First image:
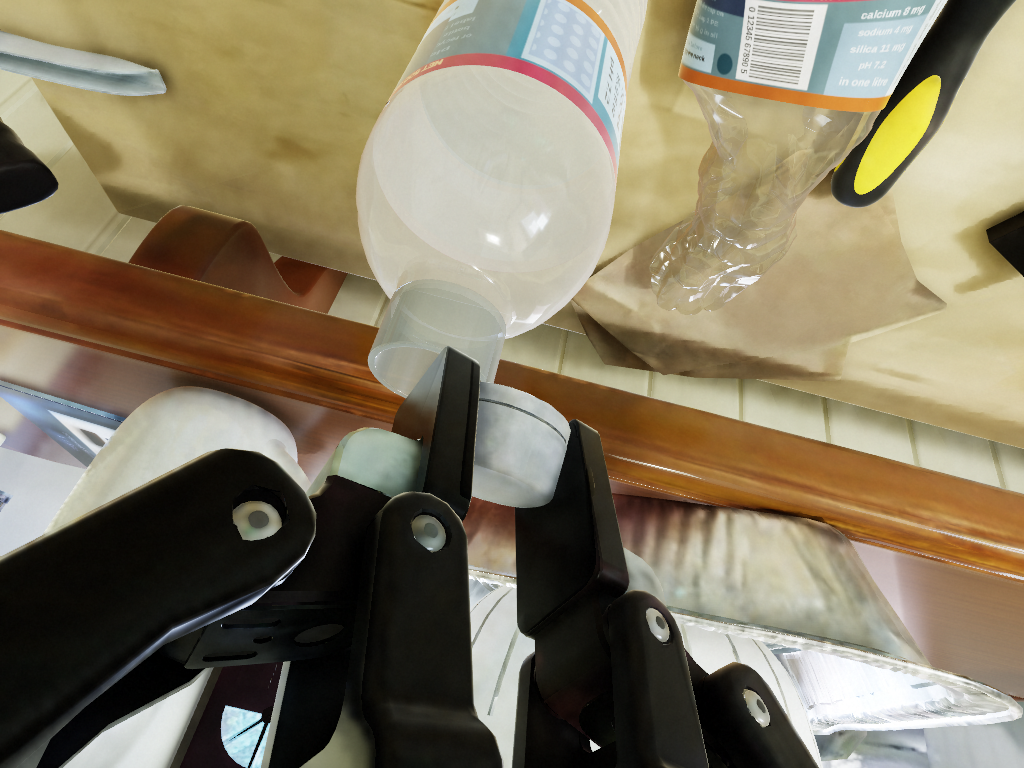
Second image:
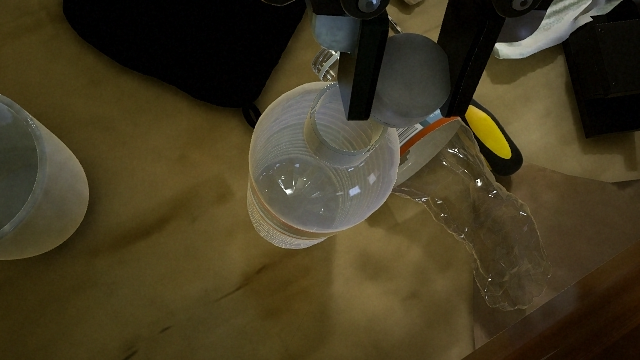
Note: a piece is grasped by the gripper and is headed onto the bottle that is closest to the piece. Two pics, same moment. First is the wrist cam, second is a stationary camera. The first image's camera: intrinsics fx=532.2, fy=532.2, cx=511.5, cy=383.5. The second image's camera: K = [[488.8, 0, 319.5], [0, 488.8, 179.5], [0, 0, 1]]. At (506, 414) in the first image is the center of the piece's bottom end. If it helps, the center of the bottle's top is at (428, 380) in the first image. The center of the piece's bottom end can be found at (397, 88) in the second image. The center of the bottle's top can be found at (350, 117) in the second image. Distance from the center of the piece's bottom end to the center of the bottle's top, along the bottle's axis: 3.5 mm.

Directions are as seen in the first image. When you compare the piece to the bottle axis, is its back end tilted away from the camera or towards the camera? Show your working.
If it were straight, the piece would be seen about 63° from end-on
It's seen about 67° from end-on
Its back end leans 67 - 63 = 4° away from the camera, so its leading end points towards the camera
Answer: Away
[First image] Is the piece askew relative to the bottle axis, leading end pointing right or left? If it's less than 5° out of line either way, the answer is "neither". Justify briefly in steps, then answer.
Leading end at (506, 414)
10 mm back along its center line: (492, 459)
If it were straight, that would be at (496, 459)
The difference has a component of 3.2 px left
At about 5.14 px/mm, that's 3.2 / 5.14 = 0.6 mm
Its back end leans asin(0.6 / 10) = 3° that way, so its leading end points right
Answer: neither
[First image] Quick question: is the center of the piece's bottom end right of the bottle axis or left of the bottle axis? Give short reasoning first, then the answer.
Leading end at (506, 414), bottle at (428, 380)
Gap along the axis ≈ 3.5 mm
Pushed straight on, it lands at (510, 399)
Its miss has a component of 83.4 px right
Scale that way ≈ 4.87 px/mm
Offset = 83.4 / 4.87 = 17.1 mm
Answer: Right
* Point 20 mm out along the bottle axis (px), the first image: (399, 469)
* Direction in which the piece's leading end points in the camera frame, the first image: [0.27, -0.86, 0.44]
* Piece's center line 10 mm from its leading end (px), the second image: (406, 79)
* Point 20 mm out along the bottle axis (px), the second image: (365, 94)
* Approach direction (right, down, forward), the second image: [-0.15, 0.19, 0.97]
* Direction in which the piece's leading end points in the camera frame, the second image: [-0.12, 0.10, 0.99]
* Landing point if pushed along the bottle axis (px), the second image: (393, 92)
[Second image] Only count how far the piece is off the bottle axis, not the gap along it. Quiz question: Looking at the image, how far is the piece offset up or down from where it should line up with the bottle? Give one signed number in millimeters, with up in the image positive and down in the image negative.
+9.0 mm
